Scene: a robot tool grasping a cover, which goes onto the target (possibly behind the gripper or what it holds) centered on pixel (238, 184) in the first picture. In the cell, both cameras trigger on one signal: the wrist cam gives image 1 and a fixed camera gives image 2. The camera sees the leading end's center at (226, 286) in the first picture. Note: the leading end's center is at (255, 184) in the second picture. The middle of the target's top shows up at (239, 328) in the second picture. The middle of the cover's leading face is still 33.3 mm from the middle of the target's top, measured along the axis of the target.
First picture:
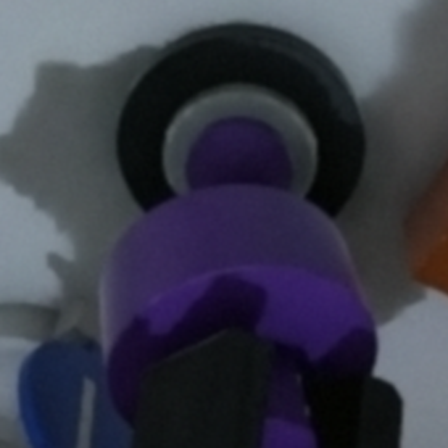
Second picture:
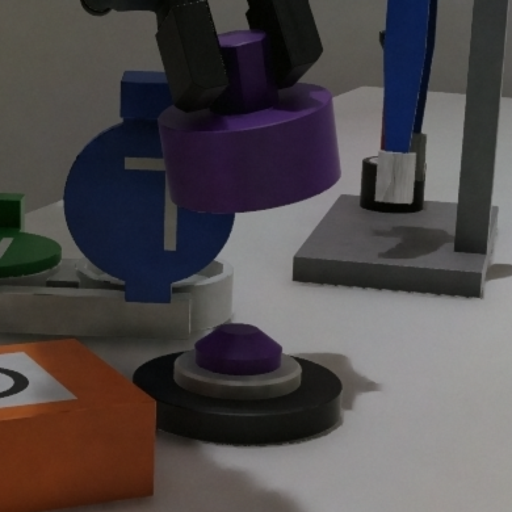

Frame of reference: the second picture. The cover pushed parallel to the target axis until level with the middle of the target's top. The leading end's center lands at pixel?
(248, 330)
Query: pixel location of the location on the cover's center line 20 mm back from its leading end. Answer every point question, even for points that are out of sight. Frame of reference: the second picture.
(243, 96)
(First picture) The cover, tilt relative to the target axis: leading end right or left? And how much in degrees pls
11° left
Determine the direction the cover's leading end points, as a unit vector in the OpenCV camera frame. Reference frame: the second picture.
[0.15, 0.92, 0.36]
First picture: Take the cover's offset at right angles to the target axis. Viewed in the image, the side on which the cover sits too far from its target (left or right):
Left
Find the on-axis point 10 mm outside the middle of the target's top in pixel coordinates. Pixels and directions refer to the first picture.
(236, 214)
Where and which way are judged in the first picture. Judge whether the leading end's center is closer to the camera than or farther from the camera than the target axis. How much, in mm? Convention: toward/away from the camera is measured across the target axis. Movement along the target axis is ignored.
2.2 mm closer
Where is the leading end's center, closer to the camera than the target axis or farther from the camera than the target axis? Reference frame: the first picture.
Closer
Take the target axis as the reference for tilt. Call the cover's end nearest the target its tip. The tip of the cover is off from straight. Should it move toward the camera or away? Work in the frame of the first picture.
away
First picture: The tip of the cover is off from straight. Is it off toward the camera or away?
toward
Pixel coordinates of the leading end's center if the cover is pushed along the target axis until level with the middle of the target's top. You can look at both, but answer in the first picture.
(234, 174)
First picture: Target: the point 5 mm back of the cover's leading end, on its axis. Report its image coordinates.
(230, 309)
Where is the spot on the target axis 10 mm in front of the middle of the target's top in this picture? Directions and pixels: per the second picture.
(241, 286)
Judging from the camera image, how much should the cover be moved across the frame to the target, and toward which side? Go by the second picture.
2.2 mm toward the left
